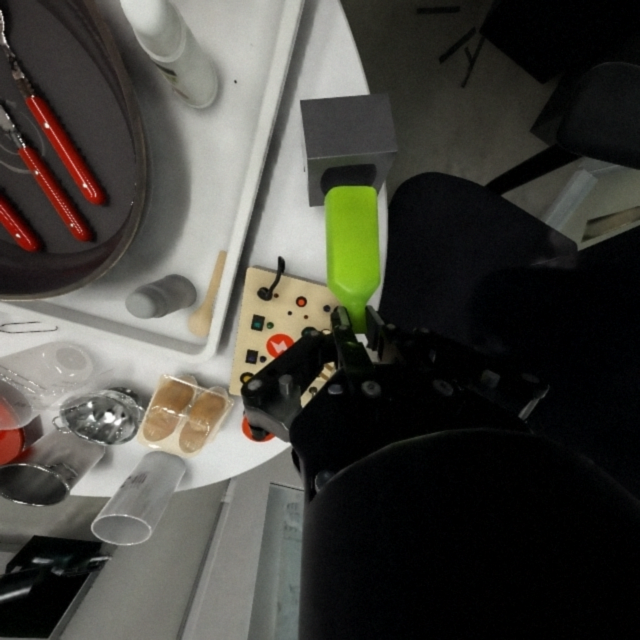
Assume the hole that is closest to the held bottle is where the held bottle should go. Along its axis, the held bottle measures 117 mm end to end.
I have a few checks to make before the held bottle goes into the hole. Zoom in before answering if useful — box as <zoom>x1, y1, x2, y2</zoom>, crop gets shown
<zoom>240, 150, 500, 410</zoom>
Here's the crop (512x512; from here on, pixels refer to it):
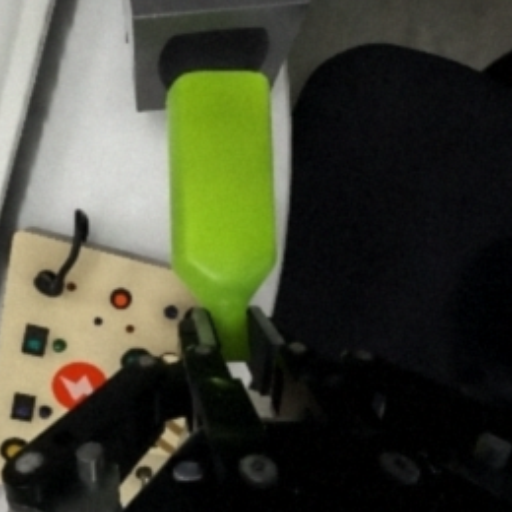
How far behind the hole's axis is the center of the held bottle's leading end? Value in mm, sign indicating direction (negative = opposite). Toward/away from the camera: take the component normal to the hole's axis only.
-0.2
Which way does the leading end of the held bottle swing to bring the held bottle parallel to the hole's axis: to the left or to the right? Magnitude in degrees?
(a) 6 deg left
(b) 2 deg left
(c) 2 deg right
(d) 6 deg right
a
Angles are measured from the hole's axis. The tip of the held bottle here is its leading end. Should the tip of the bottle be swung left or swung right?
It should be swung left.
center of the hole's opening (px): (212, 61)
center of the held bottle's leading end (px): (217, 95)
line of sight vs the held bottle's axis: 54 deg
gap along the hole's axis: 16.3 mm
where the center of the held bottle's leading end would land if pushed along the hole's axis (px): (212, 61)
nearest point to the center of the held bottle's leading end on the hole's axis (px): (217, 95)
